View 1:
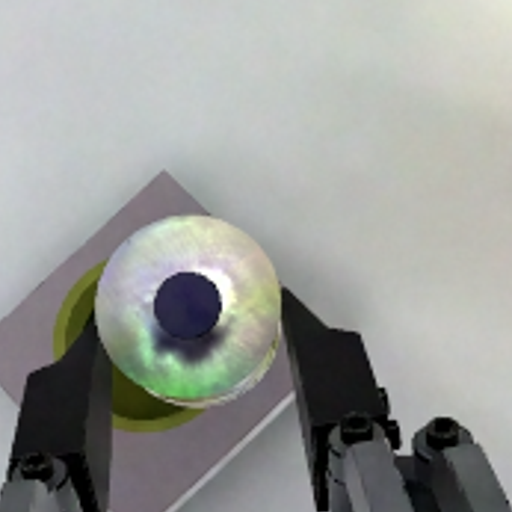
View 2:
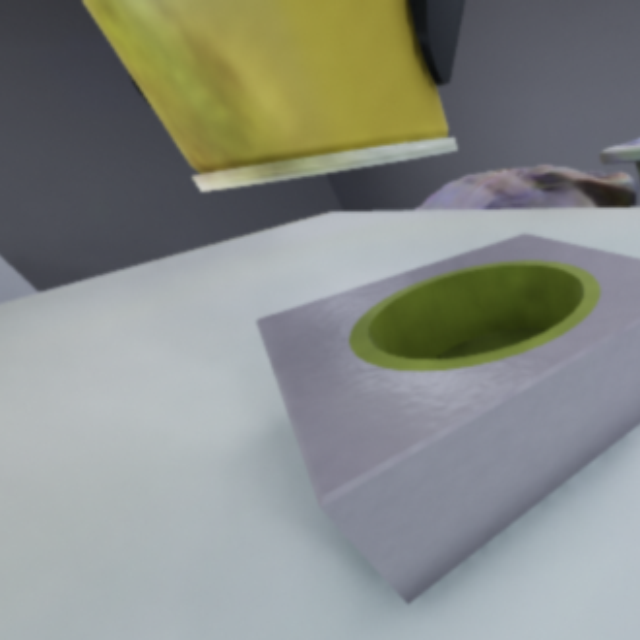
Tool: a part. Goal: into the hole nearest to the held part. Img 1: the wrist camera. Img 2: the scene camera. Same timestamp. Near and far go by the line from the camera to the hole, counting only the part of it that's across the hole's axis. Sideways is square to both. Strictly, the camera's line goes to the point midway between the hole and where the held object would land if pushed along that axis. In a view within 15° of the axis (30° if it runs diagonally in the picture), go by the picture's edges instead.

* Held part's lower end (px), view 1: x=198, y=326
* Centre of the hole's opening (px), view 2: x=479, y=301
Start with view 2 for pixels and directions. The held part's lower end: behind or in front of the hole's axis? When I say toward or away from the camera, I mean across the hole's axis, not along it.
Behind
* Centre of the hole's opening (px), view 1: x=144, y=339
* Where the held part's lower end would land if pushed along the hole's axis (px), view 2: x=403, y=306
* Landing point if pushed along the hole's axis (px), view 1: x=208, y=342
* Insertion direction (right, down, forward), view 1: [0.14, 0.41, 0.90]
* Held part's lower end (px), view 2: x=343, y=168
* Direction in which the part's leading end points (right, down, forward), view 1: [0.12, 0.40, 0.91]
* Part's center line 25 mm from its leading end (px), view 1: x=188, y=307
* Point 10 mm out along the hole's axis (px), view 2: x=464, y=250
